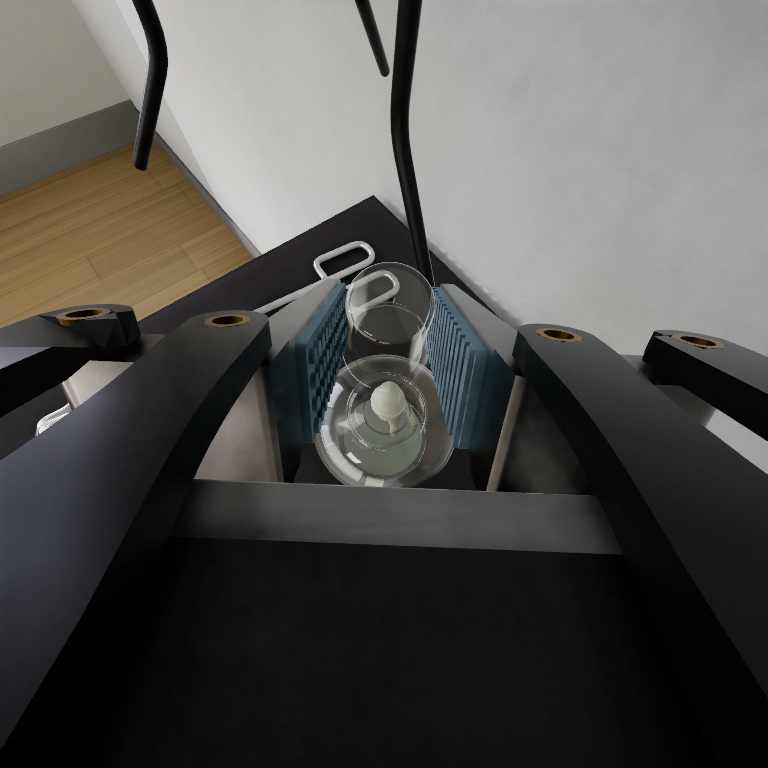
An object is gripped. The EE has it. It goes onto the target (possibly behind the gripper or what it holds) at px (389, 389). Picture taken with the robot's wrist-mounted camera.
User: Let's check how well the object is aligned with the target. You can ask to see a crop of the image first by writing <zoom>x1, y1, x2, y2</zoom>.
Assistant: <zoom>300, 300, 440, 440</zoom>
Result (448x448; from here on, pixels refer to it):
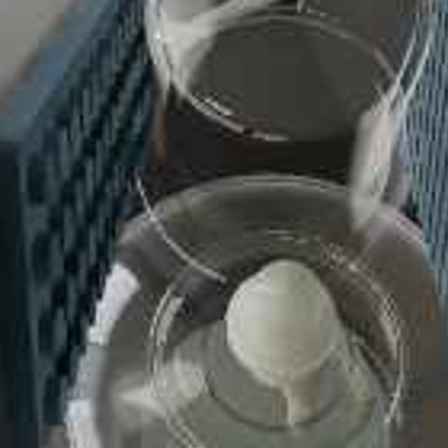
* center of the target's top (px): (287, 287)
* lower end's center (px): (278, 151)
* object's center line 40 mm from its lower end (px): (289, 4)
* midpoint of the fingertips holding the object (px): (283, 57)
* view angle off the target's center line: 20°
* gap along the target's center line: 31 mm
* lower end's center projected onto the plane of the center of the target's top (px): (269, 247)
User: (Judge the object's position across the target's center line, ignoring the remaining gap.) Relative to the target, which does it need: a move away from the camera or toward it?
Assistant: toward
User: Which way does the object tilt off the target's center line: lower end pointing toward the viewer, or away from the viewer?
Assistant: away
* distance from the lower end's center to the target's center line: 7 mm
